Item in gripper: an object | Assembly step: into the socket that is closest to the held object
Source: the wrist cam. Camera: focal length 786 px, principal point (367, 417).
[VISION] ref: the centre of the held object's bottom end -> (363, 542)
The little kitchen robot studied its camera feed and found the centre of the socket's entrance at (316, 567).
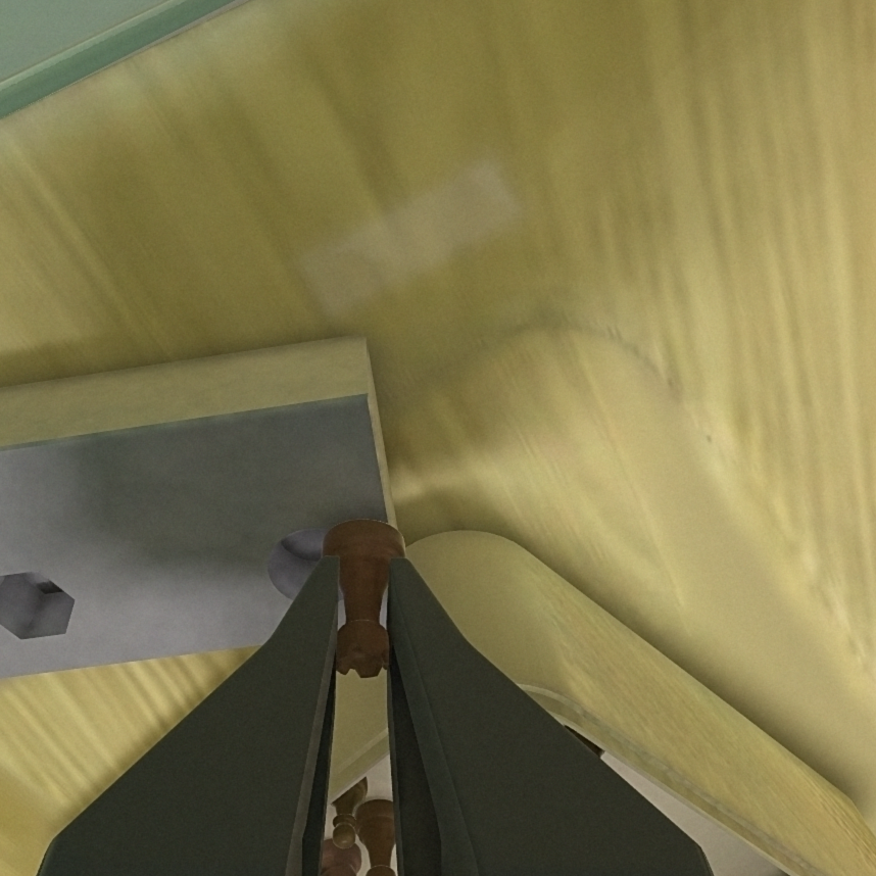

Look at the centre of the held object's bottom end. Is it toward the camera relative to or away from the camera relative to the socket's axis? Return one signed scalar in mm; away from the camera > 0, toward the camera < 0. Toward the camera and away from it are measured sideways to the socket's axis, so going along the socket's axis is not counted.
-12.4
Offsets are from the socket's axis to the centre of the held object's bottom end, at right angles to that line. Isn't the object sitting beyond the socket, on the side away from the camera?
No
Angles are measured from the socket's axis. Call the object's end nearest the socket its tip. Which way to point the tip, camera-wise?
Away from the camera.
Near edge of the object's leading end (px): (365, 517)
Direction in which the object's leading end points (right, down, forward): [0.00, -0.72, 0.69]
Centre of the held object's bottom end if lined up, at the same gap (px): (314, 593)
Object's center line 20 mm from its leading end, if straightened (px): (365, 615)
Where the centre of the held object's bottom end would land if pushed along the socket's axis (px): (363, 518)
